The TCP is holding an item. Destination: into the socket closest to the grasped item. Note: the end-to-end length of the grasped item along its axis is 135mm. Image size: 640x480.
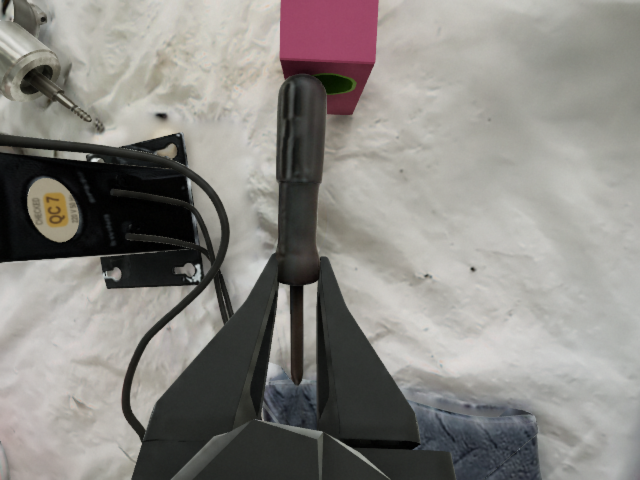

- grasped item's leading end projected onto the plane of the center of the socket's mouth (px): [303, 71]
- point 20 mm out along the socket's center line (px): [326, 131]
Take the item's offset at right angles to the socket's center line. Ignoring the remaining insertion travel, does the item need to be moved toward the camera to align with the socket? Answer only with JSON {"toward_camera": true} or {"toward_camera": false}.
{"toward_camera": false}
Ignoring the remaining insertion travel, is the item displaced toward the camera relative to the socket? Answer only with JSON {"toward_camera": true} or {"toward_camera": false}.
{"toward_camera": true}
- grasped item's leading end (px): [303, 77]
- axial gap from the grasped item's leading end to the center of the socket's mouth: 2.1 mm
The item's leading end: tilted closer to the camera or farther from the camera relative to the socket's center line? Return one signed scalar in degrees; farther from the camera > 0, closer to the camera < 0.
-2
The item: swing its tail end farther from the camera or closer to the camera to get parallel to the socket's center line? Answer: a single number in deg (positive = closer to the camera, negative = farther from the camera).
+2
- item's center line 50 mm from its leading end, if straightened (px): [299, 201]
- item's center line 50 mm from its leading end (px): [300, 201]
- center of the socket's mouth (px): [327, 84]
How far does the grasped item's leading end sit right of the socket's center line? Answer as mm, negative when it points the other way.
-10.5
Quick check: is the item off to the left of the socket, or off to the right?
It's off to the left.
